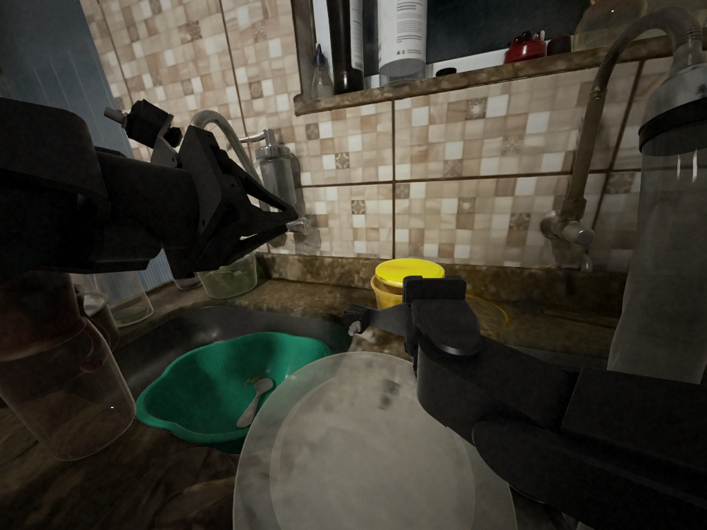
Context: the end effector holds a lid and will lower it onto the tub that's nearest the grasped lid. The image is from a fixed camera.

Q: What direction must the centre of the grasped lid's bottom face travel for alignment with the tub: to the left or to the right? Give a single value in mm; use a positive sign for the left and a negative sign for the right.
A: 8

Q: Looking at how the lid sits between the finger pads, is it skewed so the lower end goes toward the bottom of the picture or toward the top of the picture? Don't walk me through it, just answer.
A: down

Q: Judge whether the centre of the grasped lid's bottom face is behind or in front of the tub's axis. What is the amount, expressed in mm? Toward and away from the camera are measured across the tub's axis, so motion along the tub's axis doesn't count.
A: Can't tell exactly from this view: somewhere between 9 mm behind and 26 mm behind. I'd look again from closer, or from another side.

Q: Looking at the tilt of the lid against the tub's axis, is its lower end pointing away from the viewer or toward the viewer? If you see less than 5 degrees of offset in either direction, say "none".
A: none

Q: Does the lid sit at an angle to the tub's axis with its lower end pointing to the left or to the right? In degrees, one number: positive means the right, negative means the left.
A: 0
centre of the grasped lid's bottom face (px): [408, 273]
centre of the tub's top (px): [403, 280]
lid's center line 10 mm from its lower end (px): [409, 268]
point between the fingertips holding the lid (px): [420, 282]
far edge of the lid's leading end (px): [408, 262]
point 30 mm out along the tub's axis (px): [404, 264]
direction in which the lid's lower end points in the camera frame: [0.06, 0.94, 0.35]
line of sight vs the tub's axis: 65 degrees
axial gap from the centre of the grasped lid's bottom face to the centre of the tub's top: 6 mm
